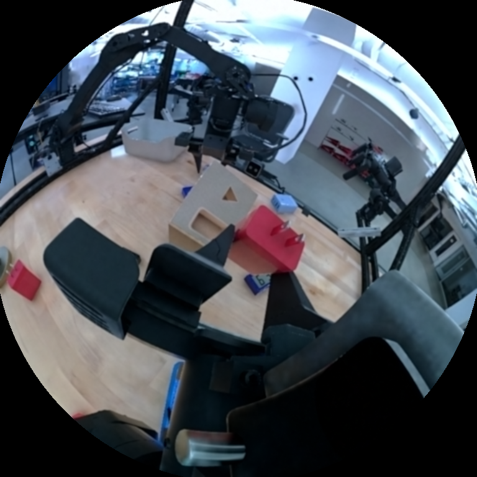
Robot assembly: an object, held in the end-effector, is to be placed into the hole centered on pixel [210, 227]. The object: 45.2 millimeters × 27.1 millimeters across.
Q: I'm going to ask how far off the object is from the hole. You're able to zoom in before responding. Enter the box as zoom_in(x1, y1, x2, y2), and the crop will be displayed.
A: zoom_in(120, 150, 300, 330)
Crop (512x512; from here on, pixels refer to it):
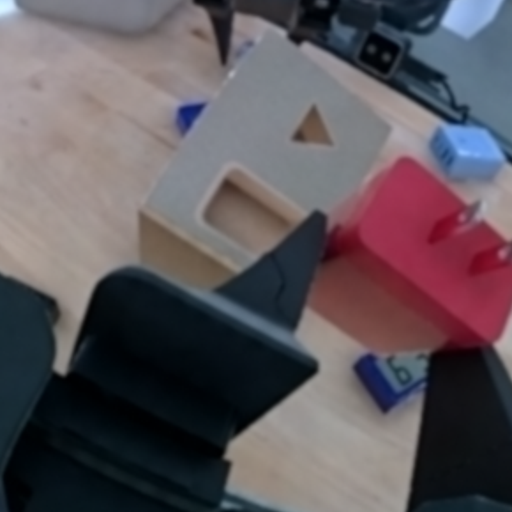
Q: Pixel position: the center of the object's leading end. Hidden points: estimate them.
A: (348, 290)
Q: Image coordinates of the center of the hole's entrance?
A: (258, 219)
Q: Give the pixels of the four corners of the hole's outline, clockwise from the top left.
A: (232, 163), (313, 221), (283, 274), (197, 218)
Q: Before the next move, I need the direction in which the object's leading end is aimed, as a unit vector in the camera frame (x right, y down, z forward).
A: [-0.42, 0.24, 0.88]
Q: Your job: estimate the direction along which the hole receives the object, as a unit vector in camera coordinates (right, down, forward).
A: [-0.47, -0.01, 0.88]
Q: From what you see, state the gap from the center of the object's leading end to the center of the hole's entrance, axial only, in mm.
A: 65.9 mm
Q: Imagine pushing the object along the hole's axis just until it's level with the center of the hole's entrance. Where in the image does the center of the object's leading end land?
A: (276, 277)
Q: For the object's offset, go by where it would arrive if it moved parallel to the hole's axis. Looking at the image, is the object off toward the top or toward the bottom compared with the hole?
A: It's off toward the bottom of the image.
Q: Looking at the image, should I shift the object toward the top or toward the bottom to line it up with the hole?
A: Shift it toward the top of the image.
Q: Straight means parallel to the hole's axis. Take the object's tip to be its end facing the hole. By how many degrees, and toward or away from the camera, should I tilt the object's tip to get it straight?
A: 3 degrees, toward the camera.
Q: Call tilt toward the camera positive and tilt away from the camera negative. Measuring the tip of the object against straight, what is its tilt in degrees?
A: -3°
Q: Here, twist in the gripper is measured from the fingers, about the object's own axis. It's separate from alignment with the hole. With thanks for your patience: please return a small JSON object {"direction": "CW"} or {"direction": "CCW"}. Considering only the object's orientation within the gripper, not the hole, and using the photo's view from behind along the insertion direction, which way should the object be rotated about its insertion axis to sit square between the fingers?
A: {"direction": "CCW"}
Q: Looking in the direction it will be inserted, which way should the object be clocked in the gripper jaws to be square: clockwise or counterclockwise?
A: Counterclockwise
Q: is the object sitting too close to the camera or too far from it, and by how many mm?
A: too far from the camera, 9.3 mm
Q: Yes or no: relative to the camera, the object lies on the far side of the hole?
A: Yes
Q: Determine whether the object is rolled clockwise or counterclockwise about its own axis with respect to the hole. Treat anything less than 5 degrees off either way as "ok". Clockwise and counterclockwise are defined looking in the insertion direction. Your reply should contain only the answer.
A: clockwise
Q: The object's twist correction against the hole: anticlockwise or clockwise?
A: The twist correction is anticlockwise.
